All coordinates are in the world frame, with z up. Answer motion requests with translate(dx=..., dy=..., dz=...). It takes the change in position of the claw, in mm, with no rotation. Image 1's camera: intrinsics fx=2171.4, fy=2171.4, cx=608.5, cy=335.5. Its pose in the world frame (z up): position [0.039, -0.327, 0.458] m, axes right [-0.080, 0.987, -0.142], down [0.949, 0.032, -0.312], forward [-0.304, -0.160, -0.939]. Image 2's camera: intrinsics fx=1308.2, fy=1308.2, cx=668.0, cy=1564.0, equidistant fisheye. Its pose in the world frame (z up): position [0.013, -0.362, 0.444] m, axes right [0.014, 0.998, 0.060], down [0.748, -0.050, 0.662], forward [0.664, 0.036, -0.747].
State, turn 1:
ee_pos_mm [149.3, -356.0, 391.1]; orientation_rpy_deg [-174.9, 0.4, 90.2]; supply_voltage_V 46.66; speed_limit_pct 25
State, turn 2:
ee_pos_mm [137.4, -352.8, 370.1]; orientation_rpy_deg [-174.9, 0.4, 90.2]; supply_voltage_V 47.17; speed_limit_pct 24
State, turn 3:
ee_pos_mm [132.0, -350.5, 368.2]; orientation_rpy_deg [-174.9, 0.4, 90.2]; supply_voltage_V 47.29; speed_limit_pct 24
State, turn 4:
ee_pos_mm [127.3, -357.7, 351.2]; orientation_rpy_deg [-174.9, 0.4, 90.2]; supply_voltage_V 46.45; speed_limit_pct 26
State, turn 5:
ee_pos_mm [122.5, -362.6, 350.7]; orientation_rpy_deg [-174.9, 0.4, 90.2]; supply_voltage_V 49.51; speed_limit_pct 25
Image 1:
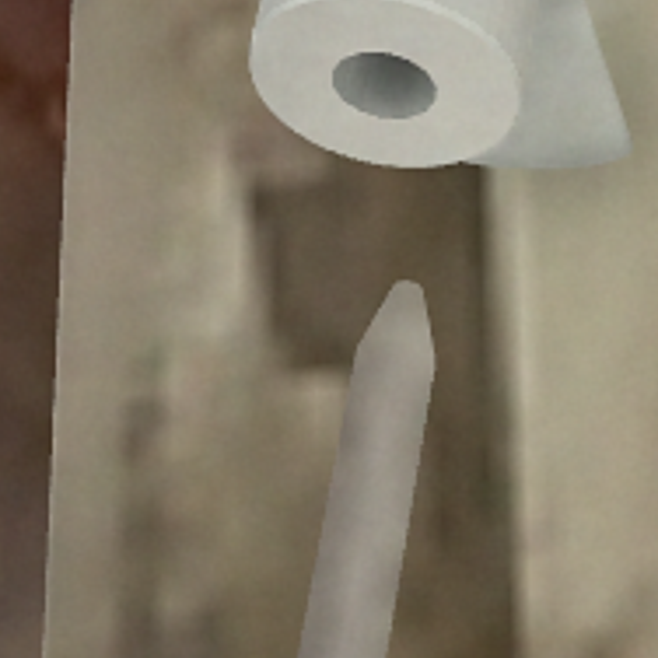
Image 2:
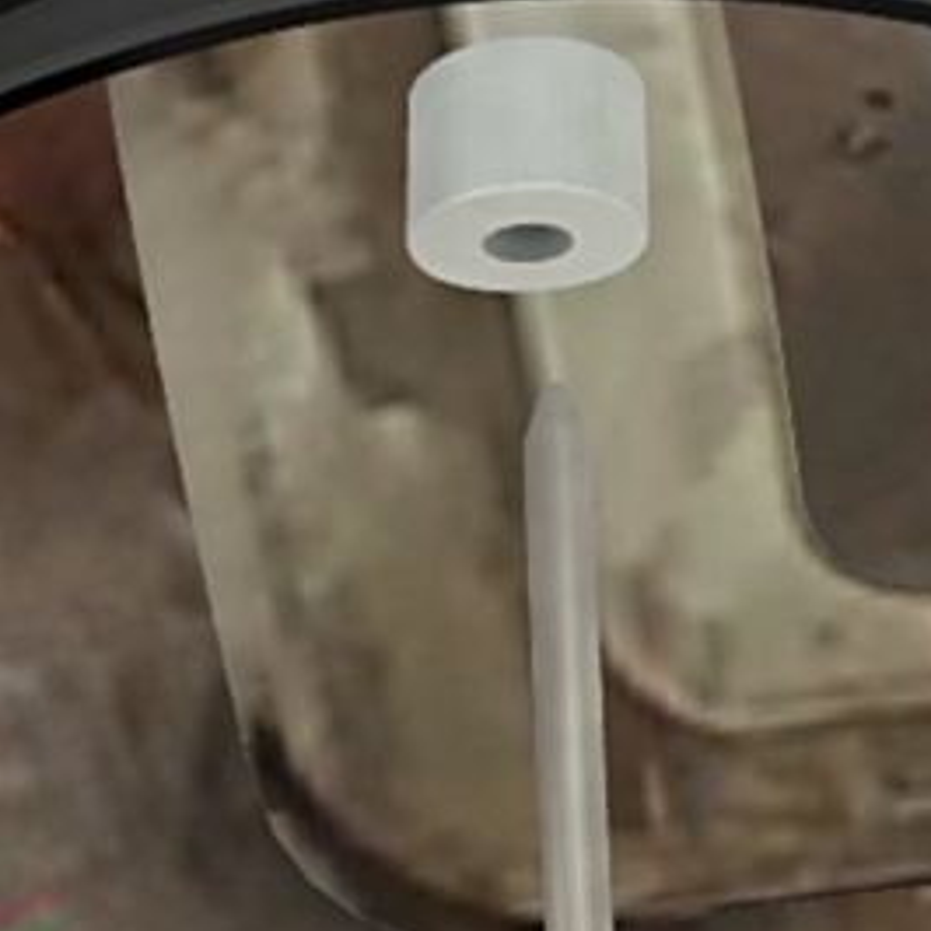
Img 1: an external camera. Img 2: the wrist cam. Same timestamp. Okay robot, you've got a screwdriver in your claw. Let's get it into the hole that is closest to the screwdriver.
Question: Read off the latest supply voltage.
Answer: 49.51 V
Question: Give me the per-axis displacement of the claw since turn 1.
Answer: [-26.8, -6.6, -40.4]
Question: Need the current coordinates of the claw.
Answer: [122.5, -362.6, 350.7]
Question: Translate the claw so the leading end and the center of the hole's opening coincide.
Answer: translate(dx=-11.9, dy=-1.7, dz=5.9)
